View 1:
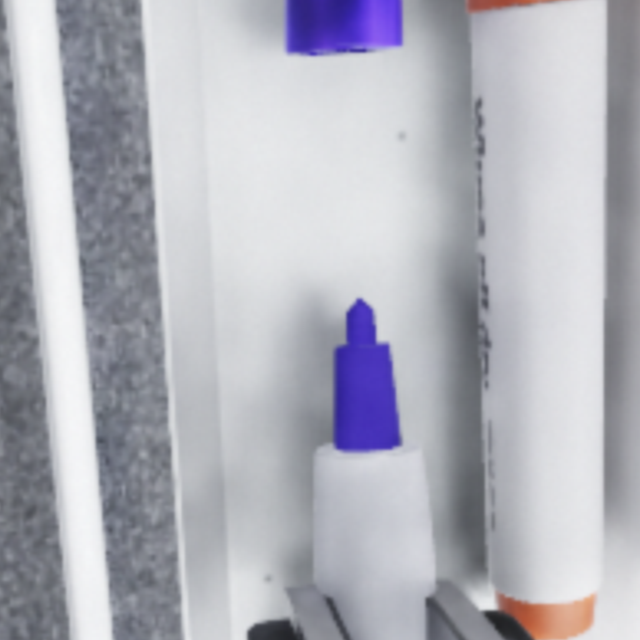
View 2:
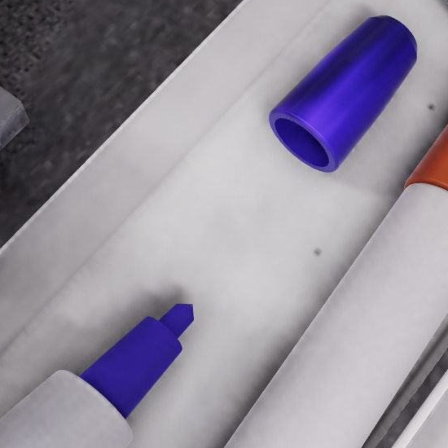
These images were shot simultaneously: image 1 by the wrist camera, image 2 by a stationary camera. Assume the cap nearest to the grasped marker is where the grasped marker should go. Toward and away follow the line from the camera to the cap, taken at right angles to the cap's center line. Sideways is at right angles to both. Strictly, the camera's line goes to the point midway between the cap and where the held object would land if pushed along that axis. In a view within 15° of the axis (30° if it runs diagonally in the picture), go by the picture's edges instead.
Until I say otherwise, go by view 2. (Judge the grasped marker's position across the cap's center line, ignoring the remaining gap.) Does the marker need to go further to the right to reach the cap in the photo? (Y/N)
N

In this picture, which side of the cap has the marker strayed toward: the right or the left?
It has strayed toward the right.

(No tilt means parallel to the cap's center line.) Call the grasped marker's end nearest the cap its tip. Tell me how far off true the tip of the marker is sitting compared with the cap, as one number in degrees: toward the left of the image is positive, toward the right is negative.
-3°

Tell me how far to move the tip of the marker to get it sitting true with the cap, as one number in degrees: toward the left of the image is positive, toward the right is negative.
3°

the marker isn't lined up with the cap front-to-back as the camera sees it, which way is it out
back, away from the camera

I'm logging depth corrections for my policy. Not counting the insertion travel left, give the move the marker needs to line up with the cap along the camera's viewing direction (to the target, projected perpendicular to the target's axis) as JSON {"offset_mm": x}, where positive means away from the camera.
{"offset_mm": -2.0}

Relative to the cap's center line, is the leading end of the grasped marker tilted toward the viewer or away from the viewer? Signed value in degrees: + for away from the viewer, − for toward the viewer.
8

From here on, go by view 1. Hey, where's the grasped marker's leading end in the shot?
(359, 296)

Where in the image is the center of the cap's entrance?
(343, 51)

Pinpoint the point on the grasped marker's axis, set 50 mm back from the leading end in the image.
(377, 627)

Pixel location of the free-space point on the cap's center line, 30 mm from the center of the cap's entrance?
(346, 279)

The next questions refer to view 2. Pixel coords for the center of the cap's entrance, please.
(301, 142)

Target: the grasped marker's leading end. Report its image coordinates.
(192, 303)

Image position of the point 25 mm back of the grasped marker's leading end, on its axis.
(82, 418)

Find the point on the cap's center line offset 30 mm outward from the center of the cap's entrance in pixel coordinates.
(188, 271)

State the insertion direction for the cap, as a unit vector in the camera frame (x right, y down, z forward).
[0.58, -0.72, 0.37]

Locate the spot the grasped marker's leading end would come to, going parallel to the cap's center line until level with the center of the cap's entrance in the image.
(316, 160)

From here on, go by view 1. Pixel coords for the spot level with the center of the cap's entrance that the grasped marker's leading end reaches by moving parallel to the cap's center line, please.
(357, 52)

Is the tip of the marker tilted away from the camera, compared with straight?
Yes

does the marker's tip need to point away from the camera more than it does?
no
